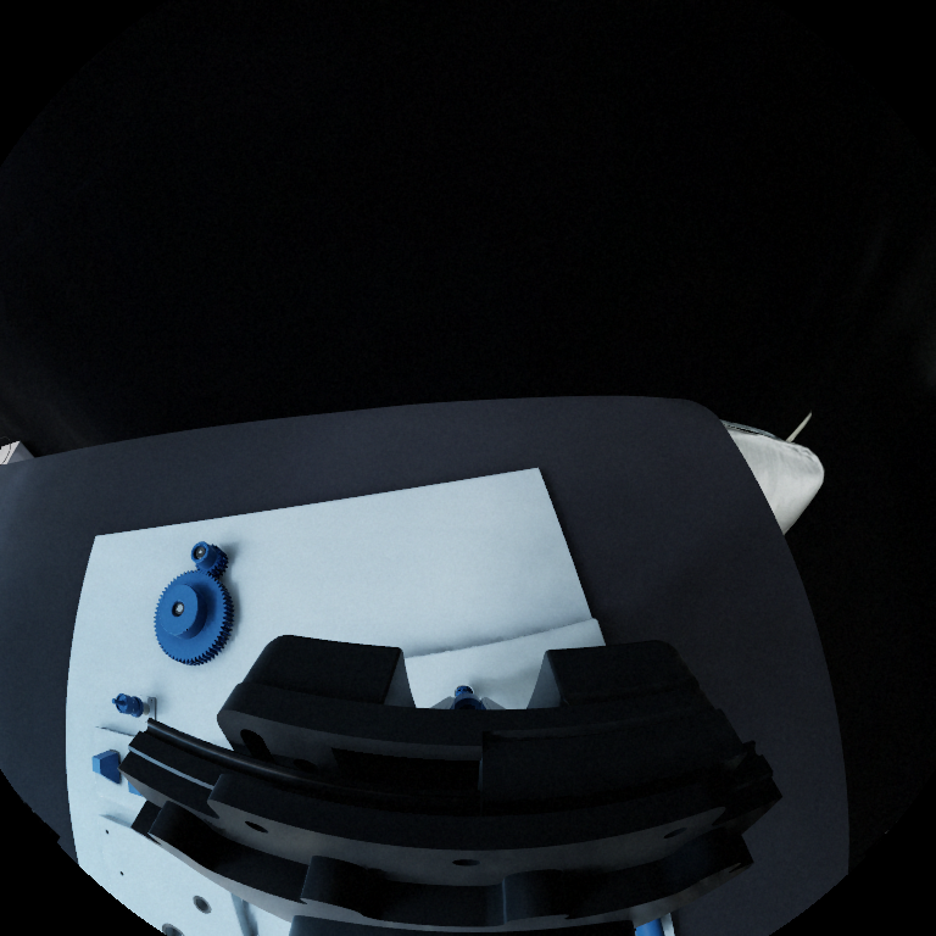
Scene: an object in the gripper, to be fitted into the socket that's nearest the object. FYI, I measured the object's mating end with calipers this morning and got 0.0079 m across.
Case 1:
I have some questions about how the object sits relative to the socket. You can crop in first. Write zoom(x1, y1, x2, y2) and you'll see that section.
zoom(390, 610, 520, 740)
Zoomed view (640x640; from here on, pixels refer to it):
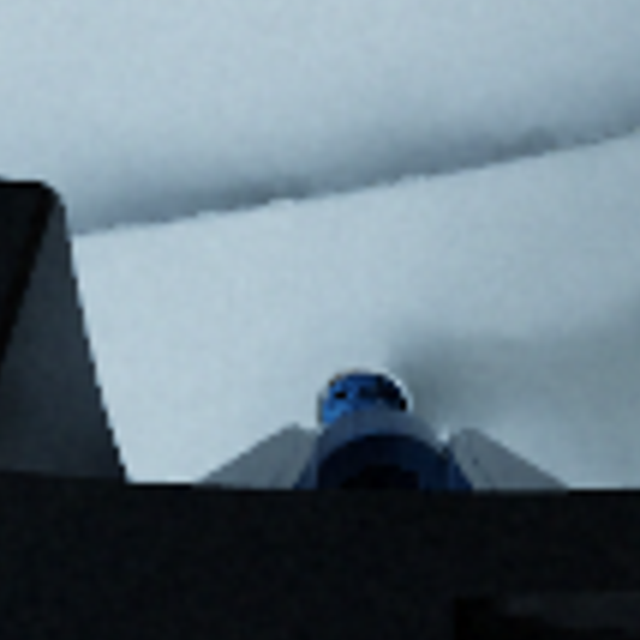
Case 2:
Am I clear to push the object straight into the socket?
No. Tilt the object's top 4.3 degrees left and 20.9 degrees up in the image, pivoting on its lower end. Then push it straight in.
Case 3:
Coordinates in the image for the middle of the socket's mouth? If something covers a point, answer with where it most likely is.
(363, 410)
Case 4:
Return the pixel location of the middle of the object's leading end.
(364, 408)
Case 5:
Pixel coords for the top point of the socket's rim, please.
(363, 366)
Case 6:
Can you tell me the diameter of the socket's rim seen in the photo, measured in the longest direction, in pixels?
93
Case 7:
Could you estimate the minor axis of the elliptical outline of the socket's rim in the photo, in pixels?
88
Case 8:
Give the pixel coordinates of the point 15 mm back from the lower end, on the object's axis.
(373, 454)
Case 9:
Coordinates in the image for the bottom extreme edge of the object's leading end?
(363, 446)
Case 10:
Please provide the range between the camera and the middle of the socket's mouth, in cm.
19.3 cm
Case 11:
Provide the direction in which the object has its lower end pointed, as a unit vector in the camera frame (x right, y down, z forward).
[-0.06, 0.29, 0.95]
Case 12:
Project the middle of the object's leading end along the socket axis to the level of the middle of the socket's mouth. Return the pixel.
(365, 412)
